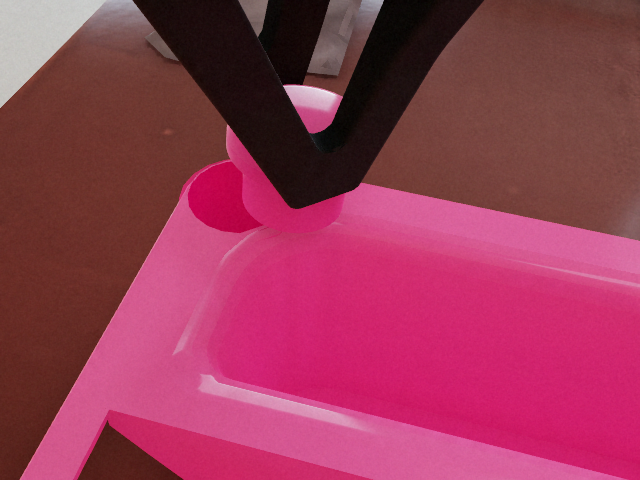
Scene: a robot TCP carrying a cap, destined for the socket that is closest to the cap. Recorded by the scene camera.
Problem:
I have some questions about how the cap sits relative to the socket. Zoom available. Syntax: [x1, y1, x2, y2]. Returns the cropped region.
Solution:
[100, 0, 480, 380]
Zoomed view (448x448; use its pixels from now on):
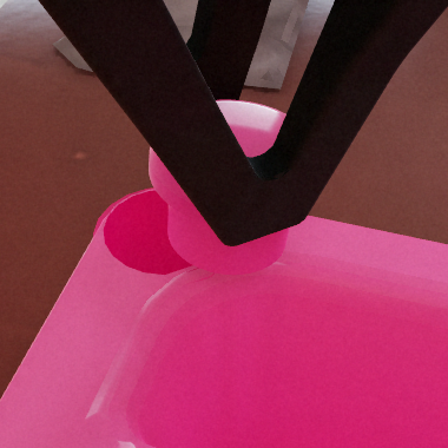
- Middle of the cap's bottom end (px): [227, 233]
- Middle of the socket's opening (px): [166, 230]
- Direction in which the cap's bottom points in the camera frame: [-0.12, 0.71, 0.69]
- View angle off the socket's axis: 47°
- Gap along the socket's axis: 5 mm
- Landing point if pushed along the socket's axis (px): [226, 251]
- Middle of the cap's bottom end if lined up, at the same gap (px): [165, 211]
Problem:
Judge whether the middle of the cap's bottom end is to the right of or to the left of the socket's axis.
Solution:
Right
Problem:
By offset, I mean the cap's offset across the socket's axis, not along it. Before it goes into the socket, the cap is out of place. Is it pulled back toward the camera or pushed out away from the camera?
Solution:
Pulled back
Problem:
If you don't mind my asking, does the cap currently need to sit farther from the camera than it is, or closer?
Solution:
farther
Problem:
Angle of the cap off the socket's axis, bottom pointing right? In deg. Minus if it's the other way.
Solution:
-4
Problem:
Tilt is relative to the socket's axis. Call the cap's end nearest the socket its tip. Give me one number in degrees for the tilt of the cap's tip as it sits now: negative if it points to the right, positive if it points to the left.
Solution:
+4°
